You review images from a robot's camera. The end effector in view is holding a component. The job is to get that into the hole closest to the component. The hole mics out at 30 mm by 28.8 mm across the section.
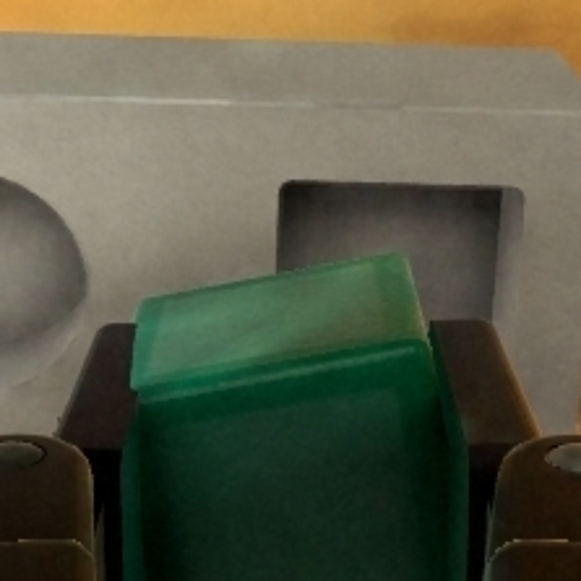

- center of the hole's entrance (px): (396, 295)
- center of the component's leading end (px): (294, 394)
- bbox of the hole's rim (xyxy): [271, 179, 526, 404]
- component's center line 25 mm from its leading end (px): (294, 494)
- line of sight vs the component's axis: 20.8°
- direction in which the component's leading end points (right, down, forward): [0.00, -0.27, 0.96]
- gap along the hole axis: 30.4 mm
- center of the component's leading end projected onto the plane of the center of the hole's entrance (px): (289, 295)
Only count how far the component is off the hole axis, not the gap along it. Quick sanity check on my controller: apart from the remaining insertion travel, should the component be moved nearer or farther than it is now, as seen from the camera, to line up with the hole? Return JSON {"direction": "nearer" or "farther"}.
{"direction": "farther"}
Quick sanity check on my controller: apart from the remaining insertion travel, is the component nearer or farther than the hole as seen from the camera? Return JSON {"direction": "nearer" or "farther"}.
{"direction": "nearer"}
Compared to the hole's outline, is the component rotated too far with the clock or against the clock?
against
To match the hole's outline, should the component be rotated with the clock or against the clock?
with
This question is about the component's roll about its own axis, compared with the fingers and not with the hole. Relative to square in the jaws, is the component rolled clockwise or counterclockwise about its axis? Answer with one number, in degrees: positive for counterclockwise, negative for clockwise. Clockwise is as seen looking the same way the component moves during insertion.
11.4
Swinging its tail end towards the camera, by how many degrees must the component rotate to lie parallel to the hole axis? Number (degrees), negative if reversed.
-3.2
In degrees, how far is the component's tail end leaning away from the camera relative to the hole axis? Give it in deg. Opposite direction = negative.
-3.2
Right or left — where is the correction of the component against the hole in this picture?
Right
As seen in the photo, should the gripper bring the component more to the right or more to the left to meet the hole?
It should bring it more to the right.
